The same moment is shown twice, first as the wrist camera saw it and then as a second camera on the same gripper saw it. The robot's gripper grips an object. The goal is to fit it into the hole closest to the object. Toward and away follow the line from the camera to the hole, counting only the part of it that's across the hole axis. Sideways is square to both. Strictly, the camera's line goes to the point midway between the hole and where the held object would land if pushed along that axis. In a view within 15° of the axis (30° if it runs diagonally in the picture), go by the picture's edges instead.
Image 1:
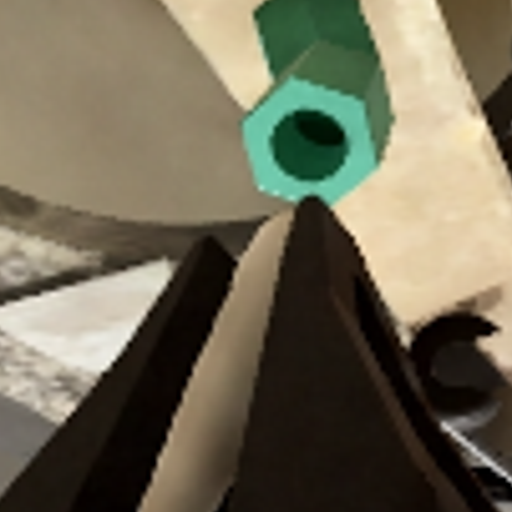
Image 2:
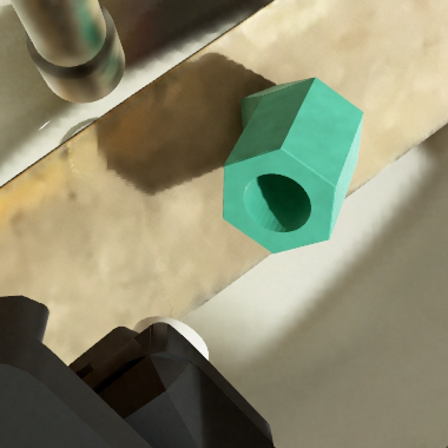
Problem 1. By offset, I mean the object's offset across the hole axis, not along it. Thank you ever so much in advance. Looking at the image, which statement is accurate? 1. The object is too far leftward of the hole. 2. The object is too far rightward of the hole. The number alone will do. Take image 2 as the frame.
1
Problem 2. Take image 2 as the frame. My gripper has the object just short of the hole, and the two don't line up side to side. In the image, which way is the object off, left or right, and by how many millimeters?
Left, 8.0 mm
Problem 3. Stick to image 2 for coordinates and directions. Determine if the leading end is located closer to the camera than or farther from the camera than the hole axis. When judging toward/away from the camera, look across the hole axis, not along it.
closer
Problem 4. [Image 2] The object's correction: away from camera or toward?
Away from the camera.
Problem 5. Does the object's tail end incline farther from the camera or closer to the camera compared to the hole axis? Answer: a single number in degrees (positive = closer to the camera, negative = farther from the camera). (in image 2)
-1
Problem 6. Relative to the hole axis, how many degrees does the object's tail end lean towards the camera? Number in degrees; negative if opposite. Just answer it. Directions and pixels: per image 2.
-1
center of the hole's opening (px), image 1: (308, 146)
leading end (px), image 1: (300, 256)
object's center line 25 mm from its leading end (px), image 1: (268, 320)
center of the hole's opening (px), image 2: (277, 203)
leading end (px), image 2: (169, 347)
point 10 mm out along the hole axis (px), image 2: (267, 224)
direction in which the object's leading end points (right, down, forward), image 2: [0.28, -0.60, 0.75]
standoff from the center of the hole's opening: 69.1 mm
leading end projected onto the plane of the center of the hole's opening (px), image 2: (259, 171)
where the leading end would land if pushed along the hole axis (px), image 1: (352, 137)
